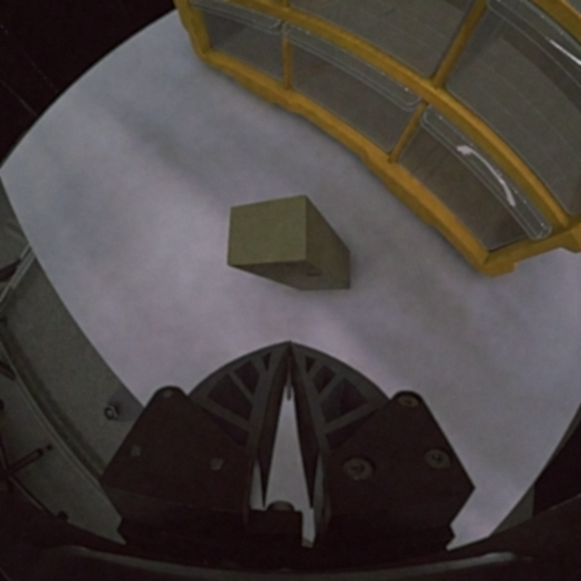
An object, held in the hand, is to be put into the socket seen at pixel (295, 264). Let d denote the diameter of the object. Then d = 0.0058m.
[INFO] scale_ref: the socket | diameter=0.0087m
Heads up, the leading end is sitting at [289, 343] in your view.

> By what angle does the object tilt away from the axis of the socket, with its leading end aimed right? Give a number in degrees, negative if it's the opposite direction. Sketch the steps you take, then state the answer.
Leading end at [289, 343]
20 mm back along its center line: [288, 390]
If it were straight, that would be at [289, 390]
The difference has a component of 0.1 px left
At about 2.39 px/mm, that's 0.1 / 2.39 = 0.0 mm
Its rear end leans asin(0.0 / 20) = 0° that way
So: 0

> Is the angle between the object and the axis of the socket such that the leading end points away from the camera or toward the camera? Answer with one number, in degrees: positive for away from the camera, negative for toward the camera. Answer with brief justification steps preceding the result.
If it were straight, the object would be seen about 93° from end-on
It's seen about 93° from end-on
Its rear end leans 93 - 93 = 0°
So: 0

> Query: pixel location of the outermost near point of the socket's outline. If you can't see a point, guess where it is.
[295, 262]

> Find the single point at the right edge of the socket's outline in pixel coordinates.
[304, 265]

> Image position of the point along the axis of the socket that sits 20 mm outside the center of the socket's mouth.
[294, 308]

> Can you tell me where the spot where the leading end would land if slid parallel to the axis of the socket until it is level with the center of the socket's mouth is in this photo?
[291, 259]
